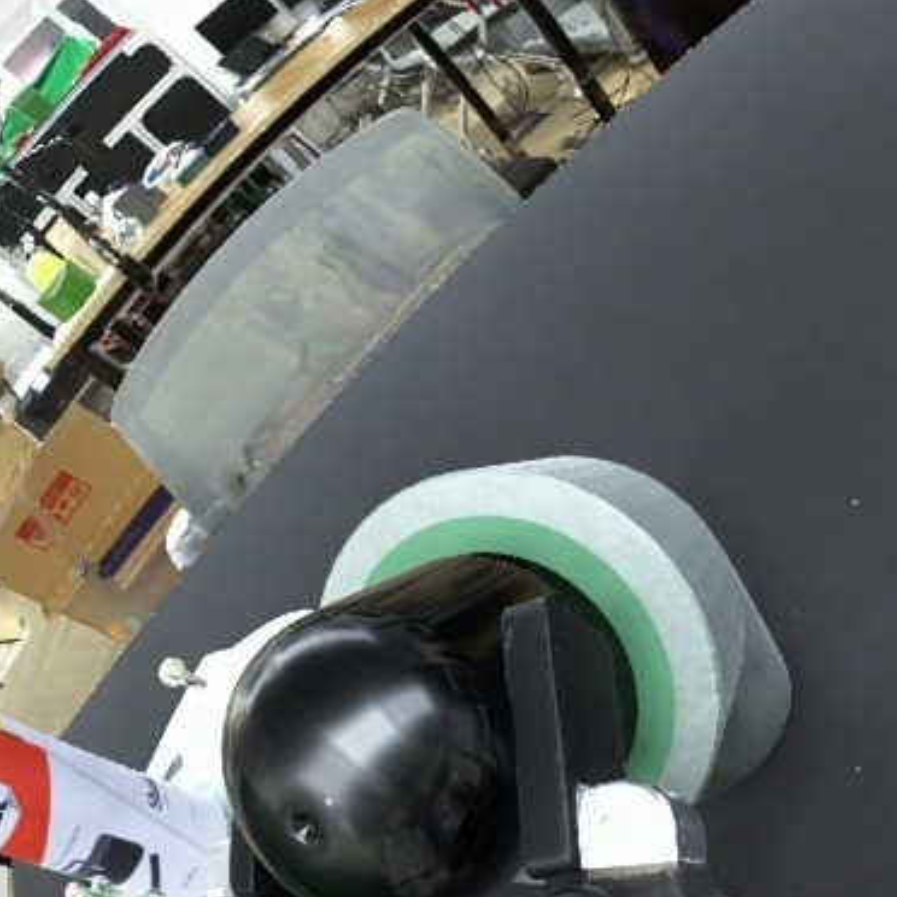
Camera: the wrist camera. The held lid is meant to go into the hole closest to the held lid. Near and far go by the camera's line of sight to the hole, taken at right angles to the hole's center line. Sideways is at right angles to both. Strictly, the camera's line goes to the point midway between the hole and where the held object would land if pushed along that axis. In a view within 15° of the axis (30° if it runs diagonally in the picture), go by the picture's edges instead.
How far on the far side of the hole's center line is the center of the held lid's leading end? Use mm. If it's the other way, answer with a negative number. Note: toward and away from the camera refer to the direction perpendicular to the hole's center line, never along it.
1

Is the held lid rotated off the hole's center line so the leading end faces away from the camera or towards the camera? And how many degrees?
Away, 0.7 degrees

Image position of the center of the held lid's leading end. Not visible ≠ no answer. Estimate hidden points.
x=474, y=692

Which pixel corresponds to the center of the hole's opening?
x=493, y=698

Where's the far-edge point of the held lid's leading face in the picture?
x=392, y=758

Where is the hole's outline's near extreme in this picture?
x=600, y=610

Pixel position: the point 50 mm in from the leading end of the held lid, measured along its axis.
x=317, y=817

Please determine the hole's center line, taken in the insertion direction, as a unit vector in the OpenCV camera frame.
[0.50, -0.20, 0.84]

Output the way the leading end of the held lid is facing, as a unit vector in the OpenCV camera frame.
[0.49, -0.20, 0.85]

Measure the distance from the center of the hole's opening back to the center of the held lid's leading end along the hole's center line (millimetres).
3 mm

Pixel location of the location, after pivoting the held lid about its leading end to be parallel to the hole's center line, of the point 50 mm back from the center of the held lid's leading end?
x=311, y=814

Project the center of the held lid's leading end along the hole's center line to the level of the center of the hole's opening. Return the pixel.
x=481, y=687

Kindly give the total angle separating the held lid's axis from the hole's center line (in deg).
1.2 degrees
